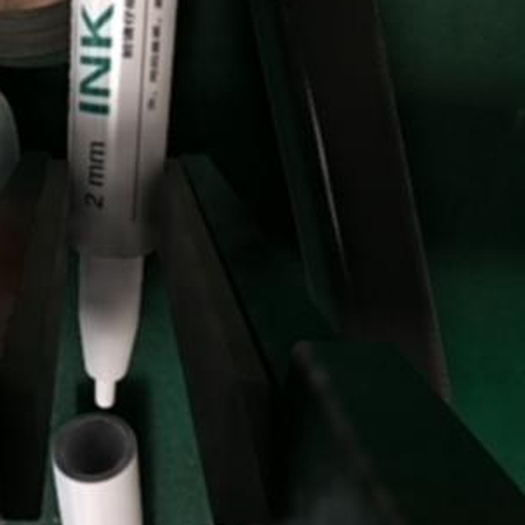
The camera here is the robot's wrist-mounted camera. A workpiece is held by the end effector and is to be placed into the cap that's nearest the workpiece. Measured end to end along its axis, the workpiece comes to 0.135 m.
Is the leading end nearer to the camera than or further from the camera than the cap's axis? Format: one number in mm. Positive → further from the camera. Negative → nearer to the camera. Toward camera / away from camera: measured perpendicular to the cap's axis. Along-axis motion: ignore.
3.3

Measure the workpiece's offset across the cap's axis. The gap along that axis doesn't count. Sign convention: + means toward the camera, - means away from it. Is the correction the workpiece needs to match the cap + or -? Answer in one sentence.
The correction is +.

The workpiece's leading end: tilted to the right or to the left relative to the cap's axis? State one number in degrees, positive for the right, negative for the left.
-7

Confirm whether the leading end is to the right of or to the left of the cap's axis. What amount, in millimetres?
right, 2.6 mm

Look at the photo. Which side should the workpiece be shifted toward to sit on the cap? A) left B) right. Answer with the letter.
A

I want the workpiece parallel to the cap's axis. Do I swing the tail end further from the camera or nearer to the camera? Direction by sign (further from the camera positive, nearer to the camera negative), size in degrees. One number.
2

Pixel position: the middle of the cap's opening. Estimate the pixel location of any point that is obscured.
[93, 444]

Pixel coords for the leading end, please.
[104, 405]

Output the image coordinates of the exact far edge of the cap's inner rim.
[91, 419]

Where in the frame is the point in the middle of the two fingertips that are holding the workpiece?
[113, 199]

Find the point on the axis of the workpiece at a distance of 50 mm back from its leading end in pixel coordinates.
[117, 131]

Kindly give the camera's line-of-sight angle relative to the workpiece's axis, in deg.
47°

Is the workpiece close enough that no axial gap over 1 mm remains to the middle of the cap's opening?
no

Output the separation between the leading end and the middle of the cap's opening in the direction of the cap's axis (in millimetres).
4.6 mm

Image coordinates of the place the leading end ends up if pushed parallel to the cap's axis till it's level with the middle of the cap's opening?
[106, 427]
